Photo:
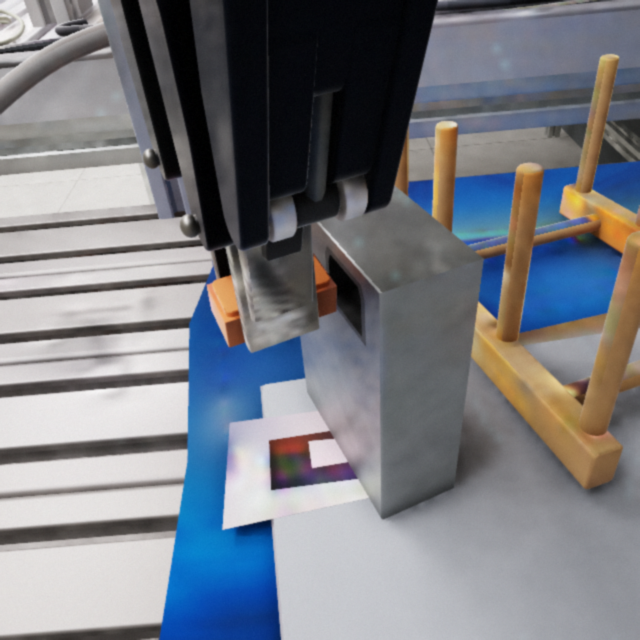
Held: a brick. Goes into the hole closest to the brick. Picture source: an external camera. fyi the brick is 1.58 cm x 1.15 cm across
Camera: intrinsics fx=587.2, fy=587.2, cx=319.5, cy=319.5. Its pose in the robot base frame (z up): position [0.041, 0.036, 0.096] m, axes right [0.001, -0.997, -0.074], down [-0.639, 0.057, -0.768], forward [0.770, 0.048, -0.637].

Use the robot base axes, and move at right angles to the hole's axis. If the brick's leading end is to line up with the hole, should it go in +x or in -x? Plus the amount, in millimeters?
3.4 mm -x
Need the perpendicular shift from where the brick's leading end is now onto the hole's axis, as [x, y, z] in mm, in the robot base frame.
[-3.4, -1.5, -4.2]
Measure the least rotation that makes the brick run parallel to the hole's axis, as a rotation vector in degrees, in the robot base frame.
[-1, 0, -1]
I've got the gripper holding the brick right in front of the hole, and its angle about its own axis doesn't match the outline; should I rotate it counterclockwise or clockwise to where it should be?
Rotate it 7° counterclockwise.
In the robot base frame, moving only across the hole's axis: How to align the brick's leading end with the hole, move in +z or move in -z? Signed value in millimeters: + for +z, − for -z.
-4.2
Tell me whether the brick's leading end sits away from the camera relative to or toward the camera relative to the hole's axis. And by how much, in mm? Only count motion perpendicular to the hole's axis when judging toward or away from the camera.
0.3 mm away
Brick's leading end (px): (325, 278)
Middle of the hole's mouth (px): (344, 293)
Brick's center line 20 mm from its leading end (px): (258, 300)
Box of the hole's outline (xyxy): [327, 251, 362, 337]
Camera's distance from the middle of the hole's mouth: 16.7 cm
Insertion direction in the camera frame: [0.91, -0.31, 0.27]
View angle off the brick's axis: 72°
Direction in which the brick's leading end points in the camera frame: [0.91, -0.31, 0.29]
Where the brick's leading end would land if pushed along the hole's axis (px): (338, 274)
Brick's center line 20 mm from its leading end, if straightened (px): (258, 300)
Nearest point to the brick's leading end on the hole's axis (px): (331, 298)
